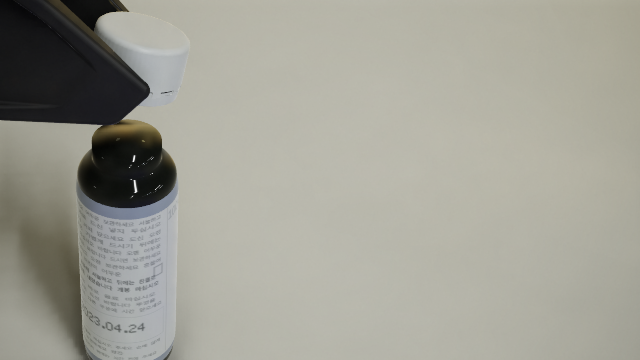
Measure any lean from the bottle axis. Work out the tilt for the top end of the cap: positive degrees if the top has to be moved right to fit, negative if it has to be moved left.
-13°
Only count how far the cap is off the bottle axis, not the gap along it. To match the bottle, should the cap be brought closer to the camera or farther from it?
Closer
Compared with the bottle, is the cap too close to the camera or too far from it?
Too far
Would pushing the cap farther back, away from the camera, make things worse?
Yes
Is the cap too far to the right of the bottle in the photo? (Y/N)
Y
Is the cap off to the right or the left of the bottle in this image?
The right
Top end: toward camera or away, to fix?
toward
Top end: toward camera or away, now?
away
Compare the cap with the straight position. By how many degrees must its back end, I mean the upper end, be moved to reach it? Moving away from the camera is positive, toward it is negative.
-11°
